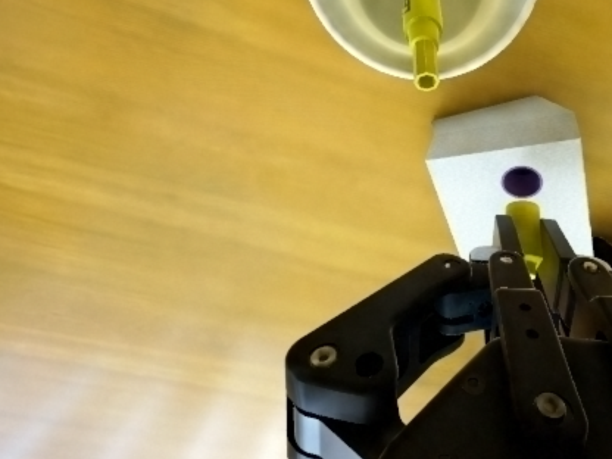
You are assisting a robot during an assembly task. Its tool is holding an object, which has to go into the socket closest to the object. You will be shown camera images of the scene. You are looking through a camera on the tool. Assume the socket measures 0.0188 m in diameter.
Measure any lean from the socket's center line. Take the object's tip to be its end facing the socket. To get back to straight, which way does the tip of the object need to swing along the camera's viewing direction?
Away from the camera

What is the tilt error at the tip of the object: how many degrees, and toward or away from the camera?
21° toward the camera
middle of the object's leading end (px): (522, 208)
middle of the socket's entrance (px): (521, 182)
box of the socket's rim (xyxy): [503, 168, 540, 196]
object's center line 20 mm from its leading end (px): (523, 249)
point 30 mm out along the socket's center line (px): (522, 223)
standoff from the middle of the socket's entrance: 21.8 mm
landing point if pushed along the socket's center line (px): (522, 180)
